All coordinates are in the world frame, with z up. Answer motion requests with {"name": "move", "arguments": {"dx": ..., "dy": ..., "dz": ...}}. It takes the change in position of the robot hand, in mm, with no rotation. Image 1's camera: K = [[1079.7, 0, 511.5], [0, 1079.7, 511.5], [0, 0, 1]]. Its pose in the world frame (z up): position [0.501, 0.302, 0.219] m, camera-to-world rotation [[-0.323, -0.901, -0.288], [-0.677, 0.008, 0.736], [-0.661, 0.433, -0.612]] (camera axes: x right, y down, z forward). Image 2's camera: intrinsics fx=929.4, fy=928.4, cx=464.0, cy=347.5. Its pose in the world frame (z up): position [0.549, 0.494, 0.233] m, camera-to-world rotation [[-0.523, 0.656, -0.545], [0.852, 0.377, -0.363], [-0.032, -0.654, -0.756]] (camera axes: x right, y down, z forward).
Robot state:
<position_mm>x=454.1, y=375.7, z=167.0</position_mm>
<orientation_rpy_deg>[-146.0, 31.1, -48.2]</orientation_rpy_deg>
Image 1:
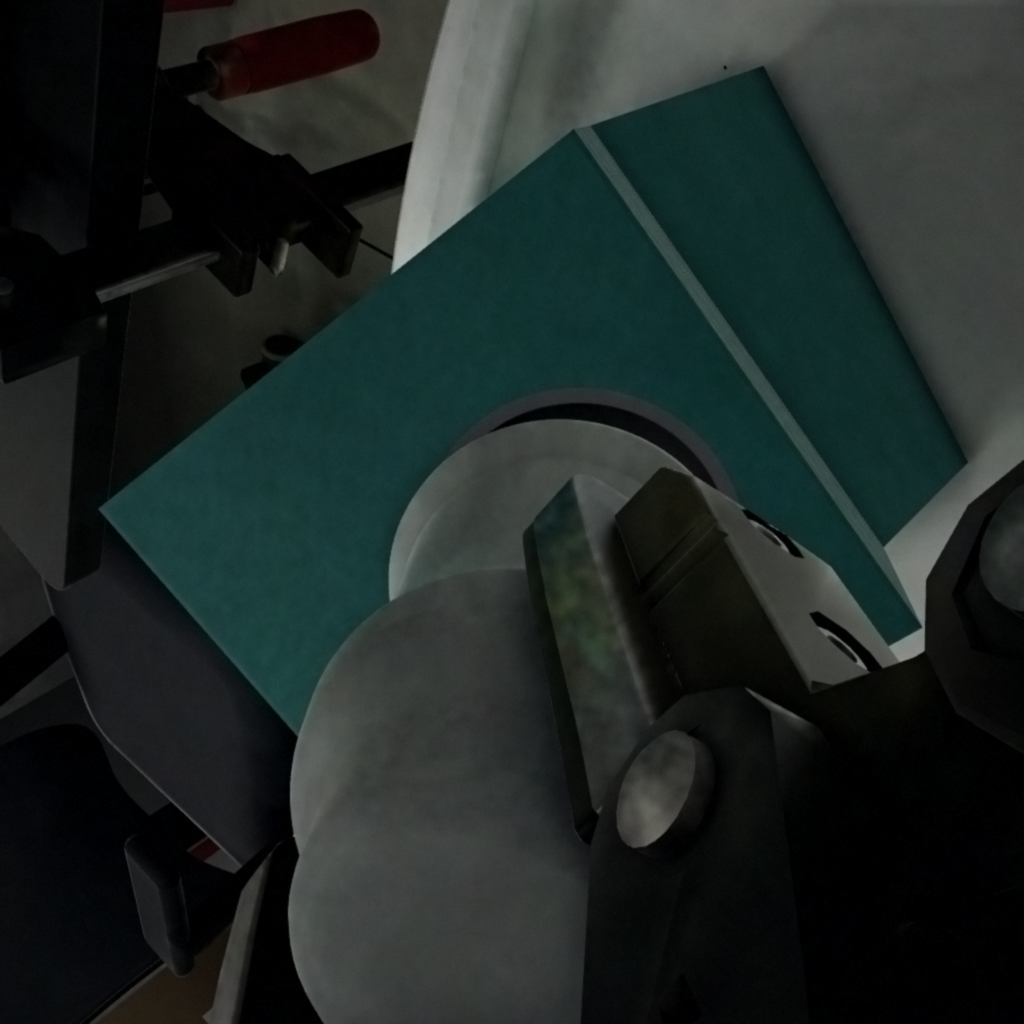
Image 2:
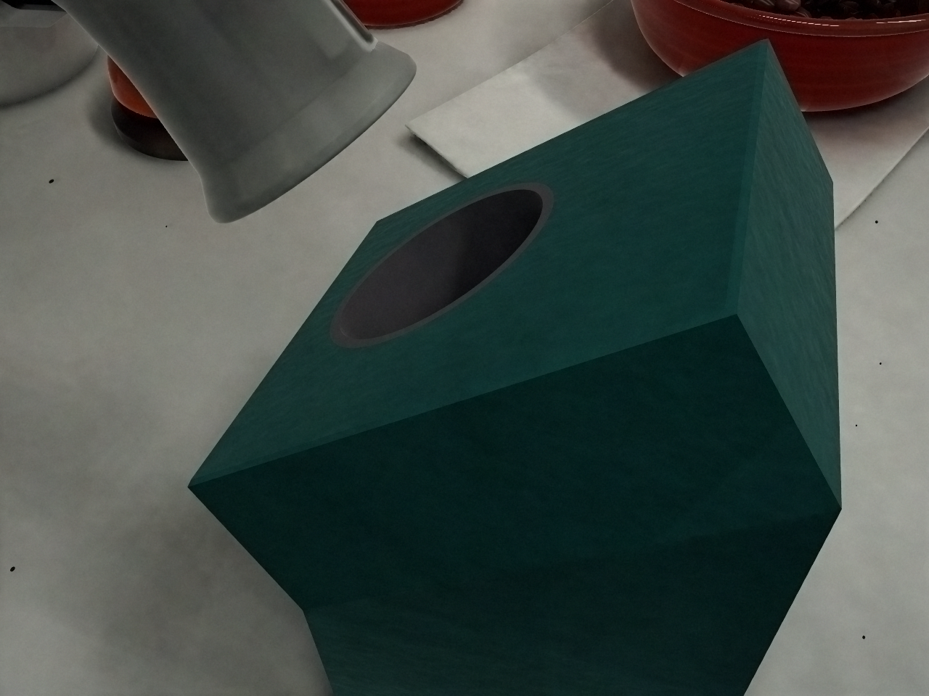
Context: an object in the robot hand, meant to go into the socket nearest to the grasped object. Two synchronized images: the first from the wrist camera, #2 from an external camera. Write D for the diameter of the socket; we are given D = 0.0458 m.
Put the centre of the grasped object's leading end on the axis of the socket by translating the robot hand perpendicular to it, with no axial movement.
{"name": "move", "arguments": {"dx": -6.2, "dy": 1.7, "dz": 1.2}}
